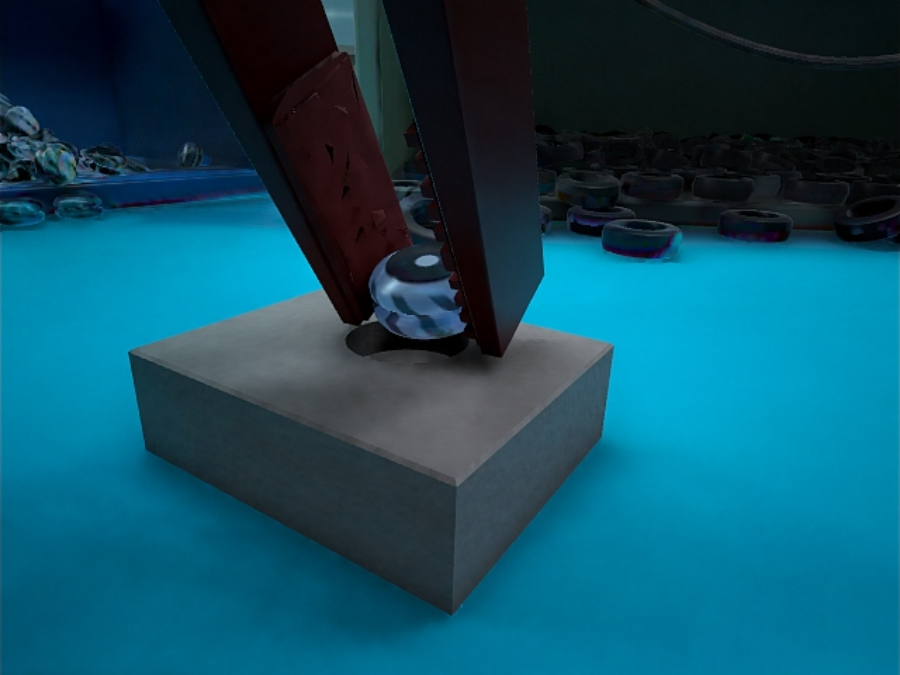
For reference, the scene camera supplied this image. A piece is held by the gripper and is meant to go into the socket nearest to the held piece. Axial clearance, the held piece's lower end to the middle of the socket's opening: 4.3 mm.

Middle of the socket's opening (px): (407, 338)
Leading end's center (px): (434, 315)
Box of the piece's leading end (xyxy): [384, 289, 485, 345]
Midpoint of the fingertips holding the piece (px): (440, 294)
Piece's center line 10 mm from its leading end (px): (428, 269)
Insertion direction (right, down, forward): [-0.03, 0.93, 0.36]
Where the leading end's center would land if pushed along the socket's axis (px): (434, 336)
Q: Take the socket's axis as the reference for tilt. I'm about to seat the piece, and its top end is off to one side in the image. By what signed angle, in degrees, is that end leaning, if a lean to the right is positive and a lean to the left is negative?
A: -8°
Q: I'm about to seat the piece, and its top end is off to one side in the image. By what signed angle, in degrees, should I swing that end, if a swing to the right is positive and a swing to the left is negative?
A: 8°
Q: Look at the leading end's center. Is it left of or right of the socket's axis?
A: Right
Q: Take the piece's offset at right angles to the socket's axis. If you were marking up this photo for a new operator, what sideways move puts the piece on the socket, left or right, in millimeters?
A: Left, 5.2 mm
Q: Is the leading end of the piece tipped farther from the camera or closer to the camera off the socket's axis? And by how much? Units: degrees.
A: Farther, 13°
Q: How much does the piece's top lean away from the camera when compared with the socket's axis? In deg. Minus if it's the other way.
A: -13
